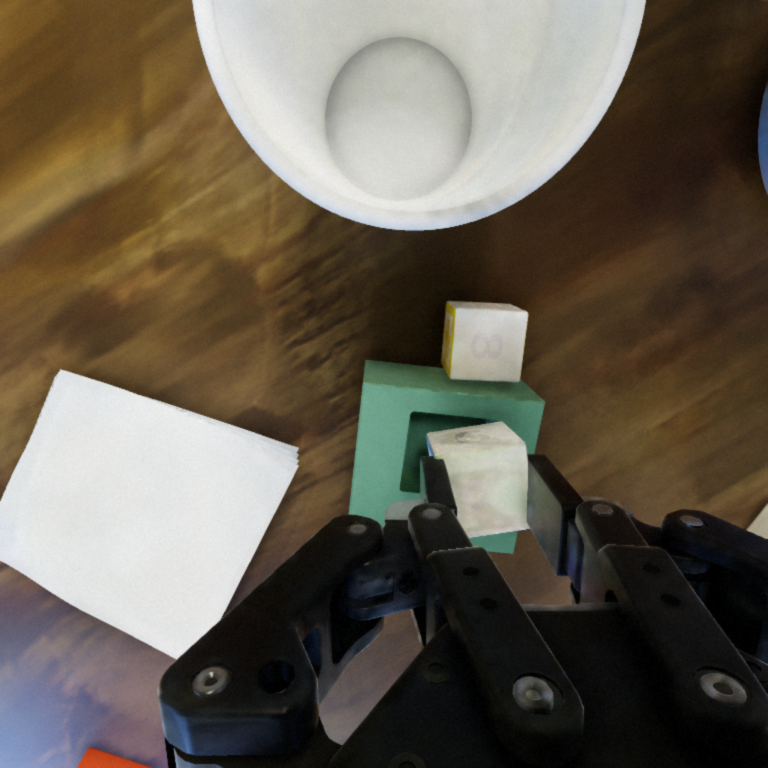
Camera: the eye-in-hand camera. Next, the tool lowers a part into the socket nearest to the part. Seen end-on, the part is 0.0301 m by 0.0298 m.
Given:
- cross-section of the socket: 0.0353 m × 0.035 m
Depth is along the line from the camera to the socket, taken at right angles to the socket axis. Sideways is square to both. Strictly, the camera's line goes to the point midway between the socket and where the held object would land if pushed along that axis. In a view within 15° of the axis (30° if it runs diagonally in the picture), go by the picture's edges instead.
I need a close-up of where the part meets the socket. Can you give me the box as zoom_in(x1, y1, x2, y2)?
zoom_in(370, 350, 590, 570)
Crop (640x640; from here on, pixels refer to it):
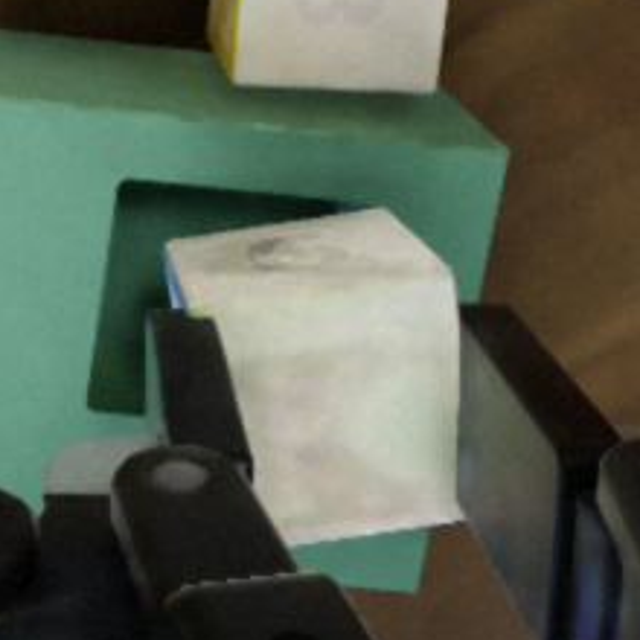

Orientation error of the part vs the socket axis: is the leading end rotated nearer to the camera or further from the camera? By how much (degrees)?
7 deg further

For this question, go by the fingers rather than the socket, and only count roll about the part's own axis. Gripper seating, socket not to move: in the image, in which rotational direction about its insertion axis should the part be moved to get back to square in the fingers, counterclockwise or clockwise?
Clockwise

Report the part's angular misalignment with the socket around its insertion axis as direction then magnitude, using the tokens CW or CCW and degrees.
CCW 16

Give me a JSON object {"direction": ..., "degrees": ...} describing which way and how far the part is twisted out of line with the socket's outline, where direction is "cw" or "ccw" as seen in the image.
{"direction": "ccw", "degrees": 16}

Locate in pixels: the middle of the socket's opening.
[226, 309]

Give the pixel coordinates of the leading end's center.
[288, 330]

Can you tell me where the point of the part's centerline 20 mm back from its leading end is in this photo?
[316, 382]

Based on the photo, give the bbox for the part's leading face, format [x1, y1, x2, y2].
[160, 205, 414, 453]

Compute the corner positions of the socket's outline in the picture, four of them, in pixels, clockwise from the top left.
[116, 176], [373, 204], [330, 435], [84, 410]

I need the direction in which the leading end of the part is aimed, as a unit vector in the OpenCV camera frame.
[0.00, -0.15, 0.99]

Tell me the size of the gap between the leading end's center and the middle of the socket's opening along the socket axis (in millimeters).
9

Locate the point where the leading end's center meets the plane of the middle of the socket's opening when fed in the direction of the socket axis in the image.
[276, 302]

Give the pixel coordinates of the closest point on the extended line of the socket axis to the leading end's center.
[236, 338]

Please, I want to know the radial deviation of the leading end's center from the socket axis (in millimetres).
7
